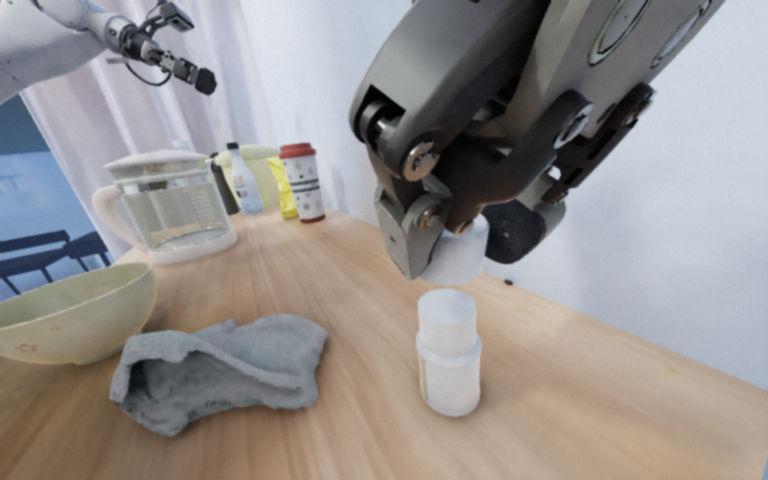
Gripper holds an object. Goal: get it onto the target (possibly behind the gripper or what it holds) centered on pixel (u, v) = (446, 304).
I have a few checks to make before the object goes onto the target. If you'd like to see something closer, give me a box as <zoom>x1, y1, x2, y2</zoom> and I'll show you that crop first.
<zoom>370, 210, 530, 370</zoom>
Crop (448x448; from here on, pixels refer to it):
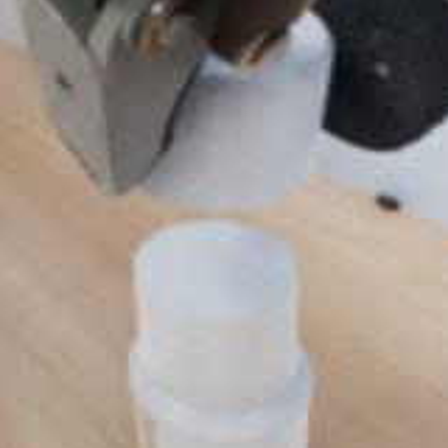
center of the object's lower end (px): [206, 145]
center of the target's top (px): [213, 264]
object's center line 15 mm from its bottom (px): [212, 73]
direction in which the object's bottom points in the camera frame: [0.06, 0.87, 0.49]
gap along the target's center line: 29.0 mm
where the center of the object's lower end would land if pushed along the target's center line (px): [211, 277]
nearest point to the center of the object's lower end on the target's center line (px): [208, 135]
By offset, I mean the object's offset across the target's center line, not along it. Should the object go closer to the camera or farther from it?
Farther
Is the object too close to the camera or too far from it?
Too close
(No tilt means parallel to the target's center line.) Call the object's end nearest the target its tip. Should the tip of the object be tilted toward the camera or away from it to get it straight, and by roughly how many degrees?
Toward the camera, 8°
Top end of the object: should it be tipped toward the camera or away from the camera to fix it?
away
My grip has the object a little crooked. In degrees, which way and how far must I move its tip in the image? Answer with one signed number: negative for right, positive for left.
-5°
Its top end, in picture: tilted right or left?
right
